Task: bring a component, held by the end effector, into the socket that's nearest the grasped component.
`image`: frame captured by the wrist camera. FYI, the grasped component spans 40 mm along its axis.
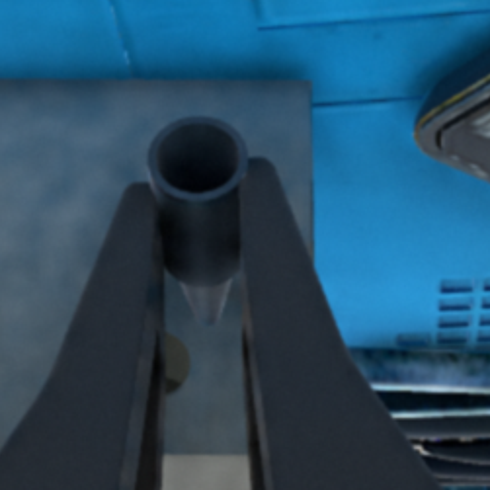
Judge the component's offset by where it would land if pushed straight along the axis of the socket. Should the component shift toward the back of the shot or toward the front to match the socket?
Toward the front
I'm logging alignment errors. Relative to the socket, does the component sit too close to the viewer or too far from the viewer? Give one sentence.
It sits too far from the viewer.
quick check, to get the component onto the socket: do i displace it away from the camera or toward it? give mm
toward the camera, 4 mm
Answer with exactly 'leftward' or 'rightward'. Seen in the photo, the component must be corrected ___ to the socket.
leftward
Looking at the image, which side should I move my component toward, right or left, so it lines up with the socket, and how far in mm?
Left, 8 mm
